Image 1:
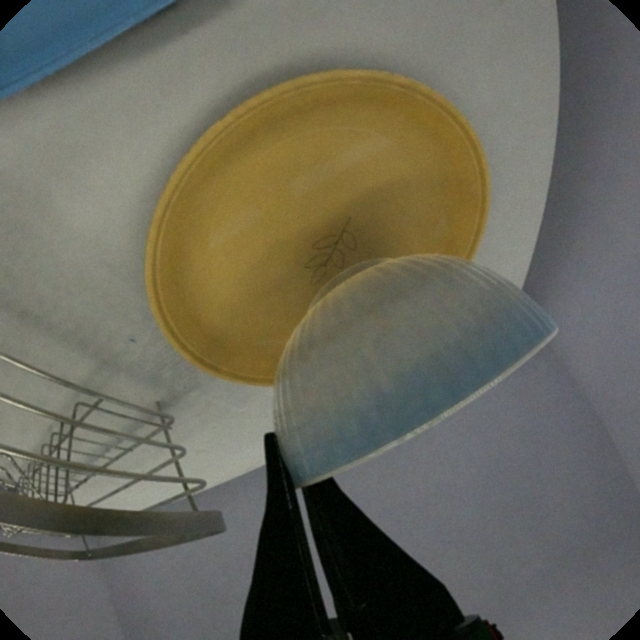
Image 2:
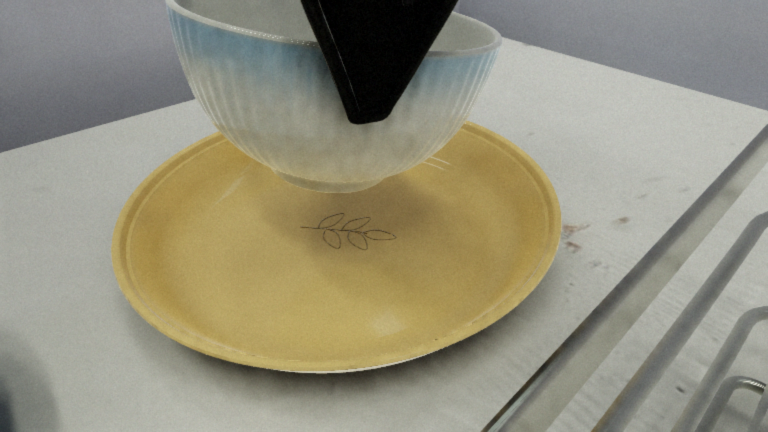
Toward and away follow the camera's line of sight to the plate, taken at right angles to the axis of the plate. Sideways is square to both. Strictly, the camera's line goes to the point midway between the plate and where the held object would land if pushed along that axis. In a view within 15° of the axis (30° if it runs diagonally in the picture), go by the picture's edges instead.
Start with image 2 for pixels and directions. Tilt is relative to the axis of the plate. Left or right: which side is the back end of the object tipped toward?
Right
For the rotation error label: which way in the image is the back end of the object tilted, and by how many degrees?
Right, 9.6°
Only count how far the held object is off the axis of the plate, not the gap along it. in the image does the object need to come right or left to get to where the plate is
right
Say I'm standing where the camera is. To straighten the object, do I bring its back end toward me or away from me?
Toward
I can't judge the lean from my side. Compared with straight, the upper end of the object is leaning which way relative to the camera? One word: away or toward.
away
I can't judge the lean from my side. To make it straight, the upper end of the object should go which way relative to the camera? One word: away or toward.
toward
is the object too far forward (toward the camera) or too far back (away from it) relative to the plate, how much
too far forward, 8 mm
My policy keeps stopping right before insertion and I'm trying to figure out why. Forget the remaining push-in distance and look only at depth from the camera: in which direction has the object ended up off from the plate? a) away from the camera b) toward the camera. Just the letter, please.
b
